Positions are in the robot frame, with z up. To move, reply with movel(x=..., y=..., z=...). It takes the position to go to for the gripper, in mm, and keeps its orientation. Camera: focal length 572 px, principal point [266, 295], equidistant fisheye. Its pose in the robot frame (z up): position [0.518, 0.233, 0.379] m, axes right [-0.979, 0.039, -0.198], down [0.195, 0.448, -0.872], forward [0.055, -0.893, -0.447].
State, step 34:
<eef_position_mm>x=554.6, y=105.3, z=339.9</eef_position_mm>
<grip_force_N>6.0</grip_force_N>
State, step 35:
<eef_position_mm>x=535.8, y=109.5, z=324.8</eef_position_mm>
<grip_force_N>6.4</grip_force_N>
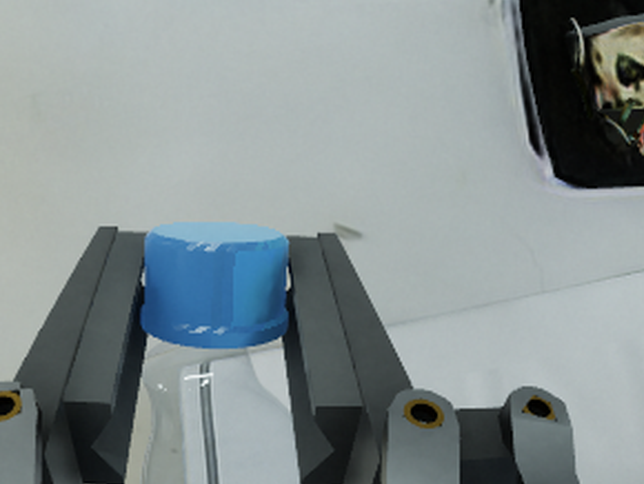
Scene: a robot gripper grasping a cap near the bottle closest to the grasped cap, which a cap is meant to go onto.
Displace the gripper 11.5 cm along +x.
movel(x=650.8, y=109.5, z=324.8)
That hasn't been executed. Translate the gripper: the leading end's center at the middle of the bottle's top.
movel(x=543.1, y=108.2, z=316.7)
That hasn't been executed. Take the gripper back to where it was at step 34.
movel(x=554.6, y=105.3, z=339.9)
